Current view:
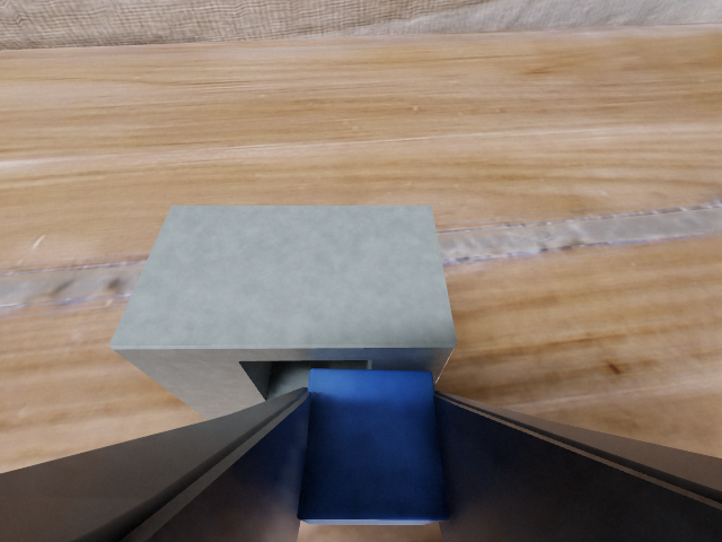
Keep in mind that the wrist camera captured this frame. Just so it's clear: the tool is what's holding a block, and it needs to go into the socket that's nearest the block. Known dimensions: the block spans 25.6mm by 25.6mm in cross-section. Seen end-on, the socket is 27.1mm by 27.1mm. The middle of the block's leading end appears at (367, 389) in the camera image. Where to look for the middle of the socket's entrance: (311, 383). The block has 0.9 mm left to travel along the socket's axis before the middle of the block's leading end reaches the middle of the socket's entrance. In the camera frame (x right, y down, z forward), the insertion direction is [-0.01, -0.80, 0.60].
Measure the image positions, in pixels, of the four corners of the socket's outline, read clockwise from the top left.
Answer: (237, 361), (372, 360), (368, 400), (265, 401)
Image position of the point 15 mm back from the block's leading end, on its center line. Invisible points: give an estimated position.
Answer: (368, 460)
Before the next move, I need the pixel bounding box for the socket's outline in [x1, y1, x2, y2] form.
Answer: [237, 360, 372, 401]
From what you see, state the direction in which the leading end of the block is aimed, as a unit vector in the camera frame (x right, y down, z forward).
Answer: [0.00, -0.79, 0.61]
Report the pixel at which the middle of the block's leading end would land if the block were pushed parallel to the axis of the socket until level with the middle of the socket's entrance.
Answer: (367, 385)
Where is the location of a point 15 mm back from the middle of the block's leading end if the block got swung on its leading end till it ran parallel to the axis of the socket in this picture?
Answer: (369, 460)
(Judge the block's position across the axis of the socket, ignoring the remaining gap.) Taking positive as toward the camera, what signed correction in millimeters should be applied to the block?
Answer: +1.3 mm
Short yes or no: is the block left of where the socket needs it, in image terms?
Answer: No
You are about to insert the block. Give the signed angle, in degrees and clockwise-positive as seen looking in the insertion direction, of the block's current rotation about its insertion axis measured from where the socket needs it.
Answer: +2°
